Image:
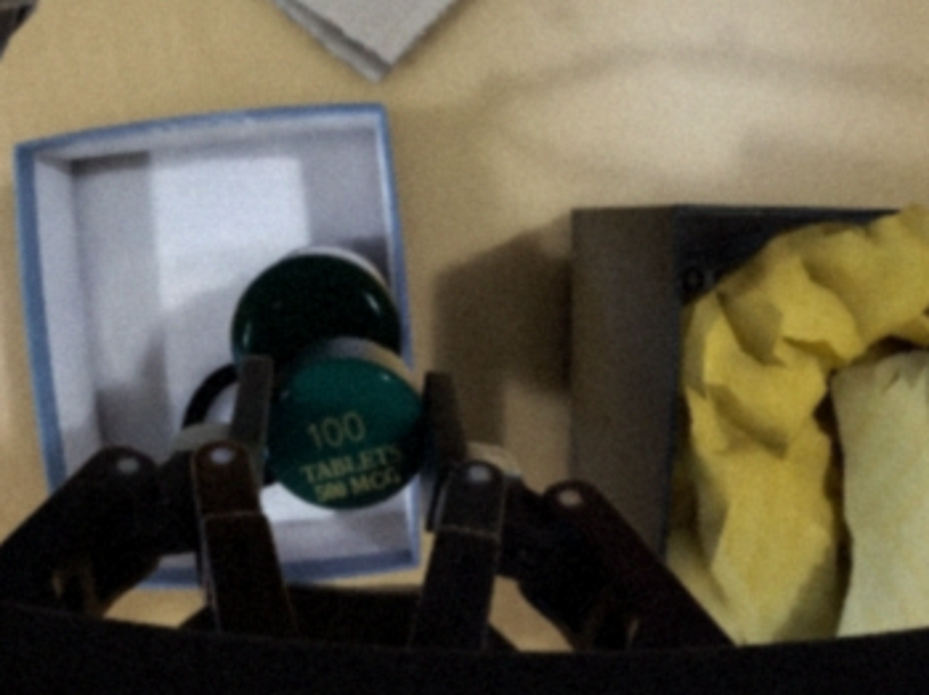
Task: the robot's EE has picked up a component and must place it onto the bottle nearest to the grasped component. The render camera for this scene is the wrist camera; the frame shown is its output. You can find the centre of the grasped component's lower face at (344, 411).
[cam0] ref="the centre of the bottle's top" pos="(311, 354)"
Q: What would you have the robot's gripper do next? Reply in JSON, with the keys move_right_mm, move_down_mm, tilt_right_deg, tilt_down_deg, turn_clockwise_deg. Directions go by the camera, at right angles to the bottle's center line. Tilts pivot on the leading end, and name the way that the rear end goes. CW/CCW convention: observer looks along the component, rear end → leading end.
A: {"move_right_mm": -8.7, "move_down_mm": -13.1, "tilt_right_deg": -1, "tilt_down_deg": -10, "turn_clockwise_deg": 0}
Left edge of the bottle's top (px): (252, 354)
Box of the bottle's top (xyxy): [252, 295, 371, 412]
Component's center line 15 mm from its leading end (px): (344, 435)
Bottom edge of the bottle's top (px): (312, 412)
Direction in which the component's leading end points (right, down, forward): [0.01, -0.23, 0.97]
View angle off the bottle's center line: 10°
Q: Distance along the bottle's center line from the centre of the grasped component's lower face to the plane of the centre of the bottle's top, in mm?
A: Can't tell exactly from nearly end-on: about 0 to 23 mm. A look from the side would help.
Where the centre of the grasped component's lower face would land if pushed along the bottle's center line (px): (344, 403)
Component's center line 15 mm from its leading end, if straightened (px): (344, 425)
